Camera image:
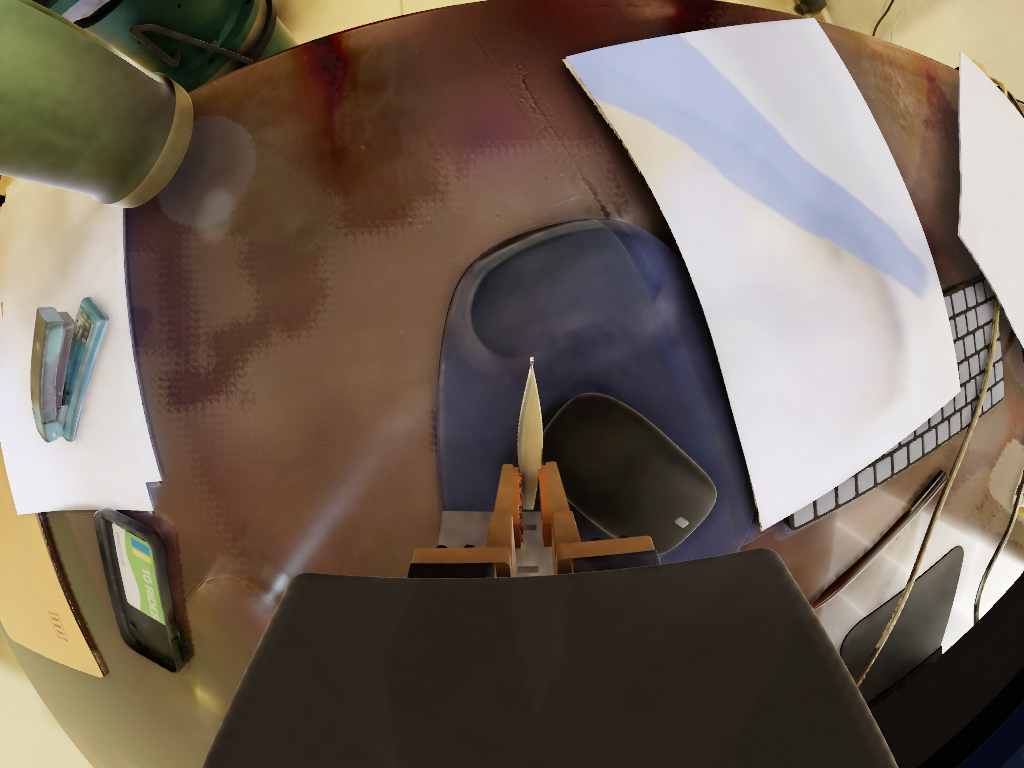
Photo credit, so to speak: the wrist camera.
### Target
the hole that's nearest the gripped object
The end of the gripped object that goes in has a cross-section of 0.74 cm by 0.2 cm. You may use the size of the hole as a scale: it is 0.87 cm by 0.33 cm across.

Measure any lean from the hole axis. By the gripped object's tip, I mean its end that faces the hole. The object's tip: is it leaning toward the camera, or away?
toward

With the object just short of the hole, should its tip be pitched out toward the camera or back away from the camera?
Back away from the camera

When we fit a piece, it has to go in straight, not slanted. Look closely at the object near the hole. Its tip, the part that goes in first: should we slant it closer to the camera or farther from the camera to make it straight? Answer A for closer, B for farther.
B
